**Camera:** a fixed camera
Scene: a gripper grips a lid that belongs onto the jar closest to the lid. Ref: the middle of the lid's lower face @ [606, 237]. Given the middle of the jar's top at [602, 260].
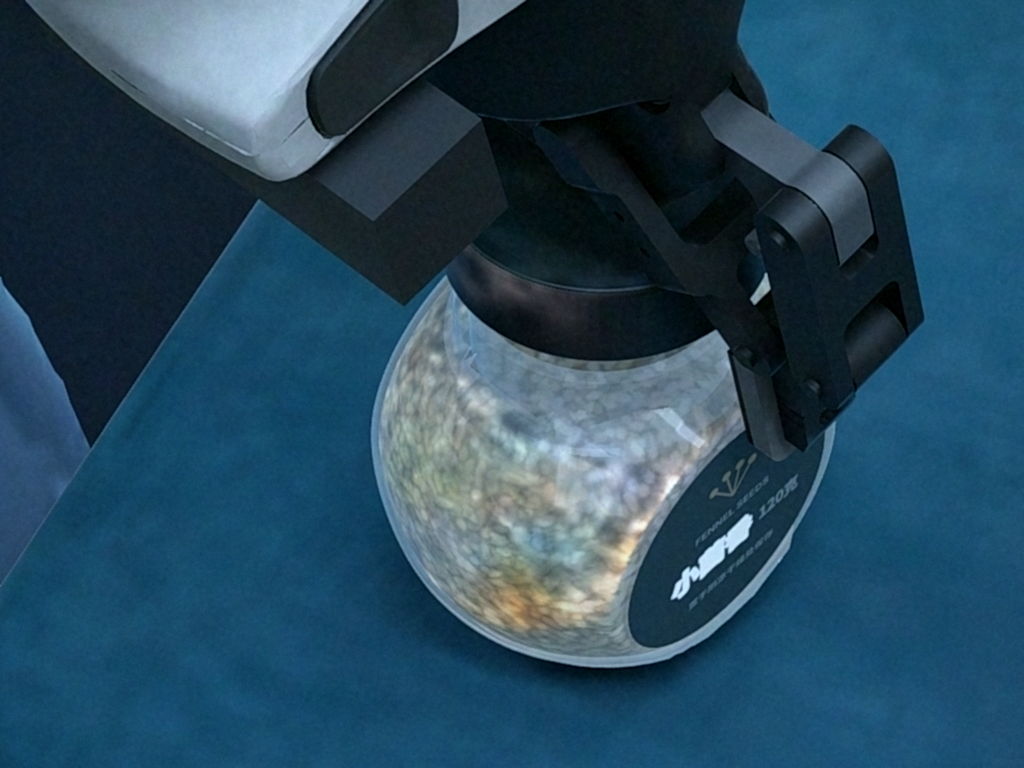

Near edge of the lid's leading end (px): [609, 363]
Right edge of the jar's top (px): [757, 257]
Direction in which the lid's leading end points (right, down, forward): [0.04, 0.65, 0.76]
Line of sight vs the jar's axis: 38°
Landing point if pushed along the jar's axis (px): [606, 255]
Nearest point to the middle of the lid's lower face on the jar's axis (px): [602, 242]
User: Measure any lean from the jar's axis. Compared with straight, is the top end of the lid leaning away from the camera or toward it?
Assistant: Away
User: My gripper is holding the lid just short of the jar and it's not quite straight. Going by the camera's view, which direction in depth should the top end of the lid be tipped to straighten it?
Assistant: Toward the camera
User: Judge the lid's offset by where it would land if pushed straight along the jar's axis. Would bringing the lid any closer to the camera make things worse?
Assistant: No
